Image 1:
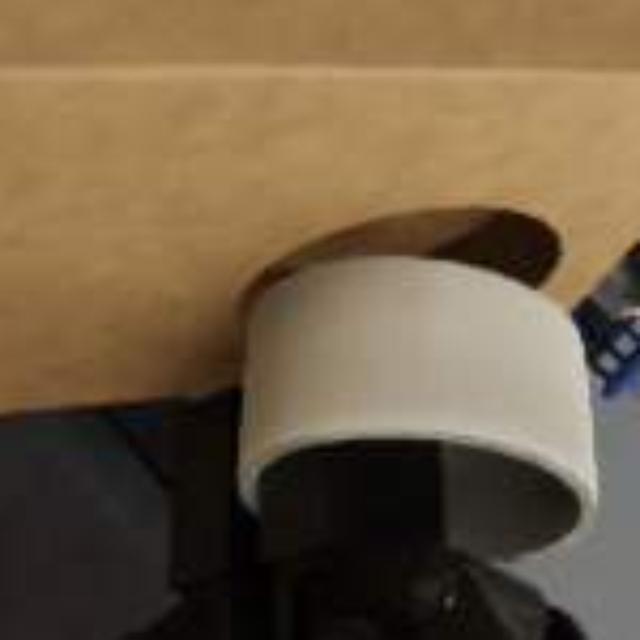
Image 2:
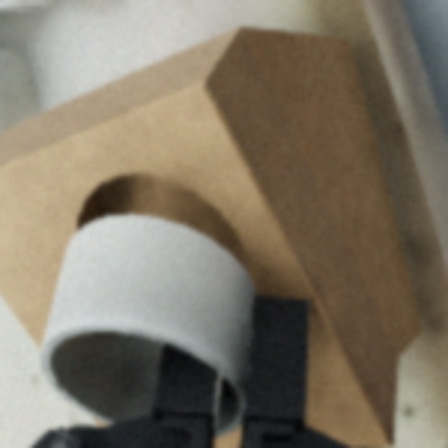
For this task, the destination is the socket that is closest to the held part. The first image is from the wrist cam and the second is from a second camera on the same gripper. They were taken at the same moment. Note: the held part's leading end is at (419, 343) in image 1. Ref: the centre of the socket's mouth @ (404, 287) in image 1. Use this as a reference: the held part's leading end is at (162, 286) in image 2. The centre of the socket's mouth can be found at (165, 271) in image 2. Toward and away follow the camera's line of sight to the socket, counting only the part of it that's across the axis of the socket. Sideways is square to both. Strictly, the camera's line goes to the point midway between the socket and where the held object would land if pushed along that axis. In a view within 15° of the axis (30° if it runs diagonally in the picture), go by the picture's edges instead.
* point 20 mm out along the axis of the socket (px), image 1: (466, 470)
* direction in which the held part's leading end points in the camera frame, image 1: [0.04, -0.80, 0.60]
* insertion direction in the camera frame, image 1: [-0.26, -0.85, 0.47]
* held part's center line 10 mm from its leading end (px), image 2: (153, 343)
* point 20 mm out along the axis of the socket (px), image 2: (126, 354)
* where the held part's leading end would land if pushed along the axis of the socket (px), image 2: (172, 265)
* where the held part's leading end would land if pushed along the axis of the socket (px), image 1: (403, 295)

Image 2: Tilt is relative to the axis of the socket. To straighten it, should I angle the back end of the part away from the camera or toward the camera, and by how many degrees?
Toward the camera, 14 degrees

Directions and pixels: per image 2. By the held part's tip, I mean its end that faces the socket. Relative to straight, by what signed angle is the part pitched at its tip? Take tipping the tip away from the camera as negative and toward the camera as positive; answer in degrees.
+14°

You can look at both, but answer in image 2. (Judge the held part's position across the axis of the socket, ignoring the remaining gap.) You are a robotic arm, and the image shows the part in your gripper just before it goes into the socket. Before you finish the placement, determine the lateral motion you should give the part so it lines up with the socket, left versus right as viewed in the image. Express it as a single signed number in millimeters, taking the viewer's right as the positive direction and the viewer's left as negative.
-1 mm

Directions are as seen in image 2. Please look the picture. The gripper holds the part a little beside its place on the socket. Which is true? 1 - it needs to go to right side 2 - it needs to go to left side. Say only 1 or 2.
2

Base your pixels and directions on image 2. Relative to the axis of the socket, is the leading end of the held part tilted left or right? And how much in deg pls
13 degrees left

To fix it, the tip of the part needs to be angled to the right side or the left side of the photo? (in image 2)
It needs to be angled to the right side.

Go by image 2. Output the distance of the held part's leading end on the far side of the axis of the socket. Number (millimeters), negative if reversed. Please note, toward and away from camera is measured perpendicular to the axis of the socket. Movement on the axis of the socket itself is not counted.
-2
